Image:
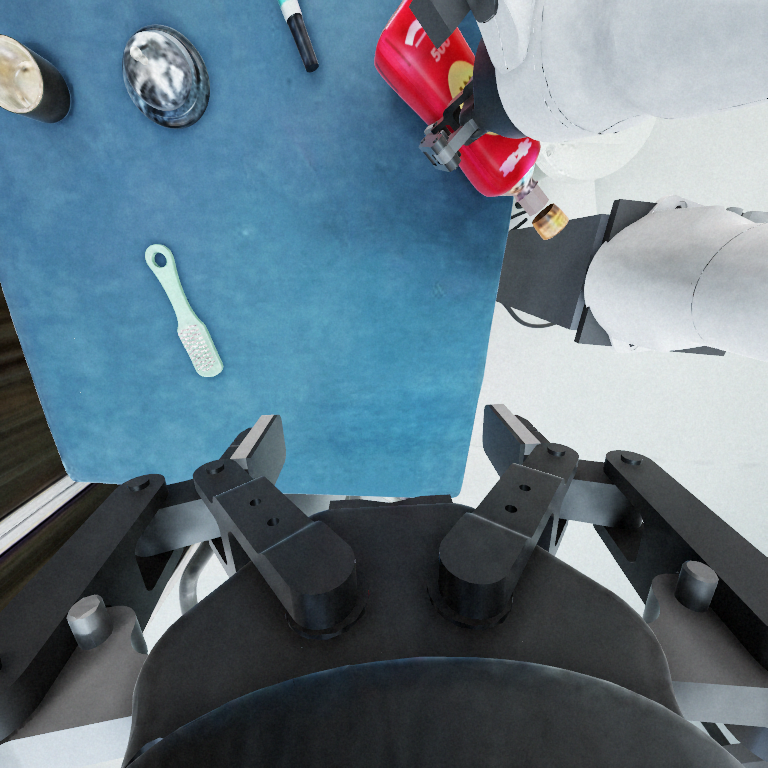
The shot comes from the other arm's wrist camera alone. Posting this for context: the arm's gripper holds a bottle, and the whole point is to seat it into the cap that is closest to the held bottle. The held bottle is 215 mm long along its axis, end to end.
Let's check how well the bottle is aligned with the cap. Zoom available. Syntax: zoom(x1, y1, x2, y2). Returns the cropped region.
zoom(460, 140, 560, 240)
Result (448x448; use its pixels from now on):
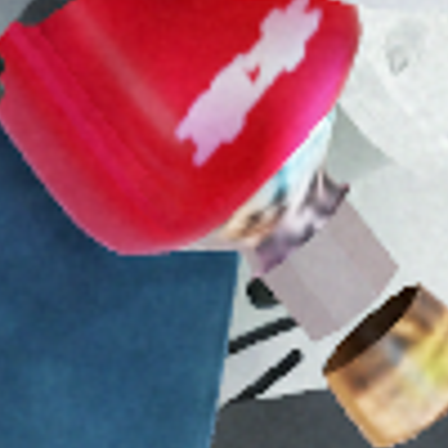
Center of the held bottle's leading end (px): (353, 301)
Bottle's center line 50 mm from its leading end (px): (225, 138)
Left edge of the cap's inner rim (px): (324, 371)
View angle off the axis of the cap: 76 degrees
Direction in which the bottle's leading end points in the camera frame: [0.73, 0.60, 0.32]
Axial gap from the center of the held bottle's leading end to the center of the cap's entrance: 8.9 mm
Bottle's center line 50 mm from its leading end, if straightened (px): (219, 141)
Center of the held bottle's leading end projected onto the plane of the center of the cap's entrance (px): (376, 328)
